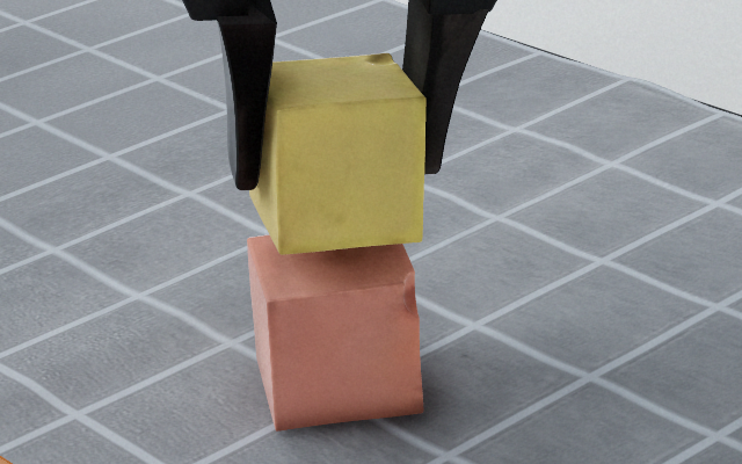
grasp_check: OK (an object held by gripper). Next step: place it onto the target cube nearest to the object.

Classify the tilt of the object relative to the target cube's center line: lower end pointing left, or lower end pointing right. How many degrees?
left, 4.6 degrees
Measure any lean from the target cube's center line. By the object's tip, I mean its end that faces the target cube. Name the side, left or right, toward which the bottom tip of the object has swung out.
left
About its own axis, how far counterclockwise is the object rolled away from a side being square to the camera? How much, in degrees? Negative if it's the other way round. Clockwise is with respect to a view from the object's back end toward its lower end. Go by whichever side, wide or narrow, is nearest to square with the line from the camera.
14.0
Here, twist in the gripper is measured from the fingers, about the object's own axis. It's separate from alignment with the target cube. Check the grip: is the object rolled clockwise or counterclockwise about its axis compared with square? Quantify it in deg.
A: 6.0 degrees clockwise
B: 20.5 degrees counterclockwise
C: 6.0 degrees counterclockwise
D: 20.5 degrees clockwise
C
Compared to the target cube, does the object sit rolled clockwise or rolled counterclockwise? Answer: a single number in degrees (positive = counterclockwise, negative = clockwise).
3.6
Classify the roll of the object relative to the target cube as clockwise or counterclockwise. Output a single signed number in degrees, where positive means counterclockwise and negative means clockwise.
3.6
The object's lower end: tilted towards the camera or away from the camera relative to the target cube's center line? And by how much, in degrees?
towards, 2.3 degrees
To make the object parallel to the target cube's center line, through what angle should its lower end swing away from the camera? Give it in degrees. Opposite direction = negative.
2.3
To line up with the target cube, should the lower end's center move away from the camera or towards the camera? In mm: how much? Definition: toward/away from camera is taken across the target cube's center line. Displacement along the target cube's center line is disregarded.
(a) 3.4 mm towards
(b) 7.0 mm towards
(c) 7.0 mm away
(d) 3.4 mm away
a
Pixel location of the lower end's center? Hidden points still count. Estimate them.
(334, 219)
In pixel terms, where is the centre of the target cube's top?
(331, 257)
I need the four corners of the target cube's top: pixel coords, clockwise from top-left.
(245, 234), (391, 215), (421, 281), (266, 301)
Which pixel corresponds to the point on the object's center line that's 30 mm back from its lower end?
(337, 98)
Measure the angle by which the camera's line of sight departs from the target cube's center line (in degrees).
63.1 degrees
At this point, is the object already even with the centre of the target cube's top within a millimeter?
no
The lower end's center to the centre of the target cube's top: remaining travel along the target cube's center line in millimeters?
8.0 mm
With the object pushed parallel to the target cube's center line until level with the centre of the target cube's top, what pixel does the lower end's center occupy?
(336, 250)
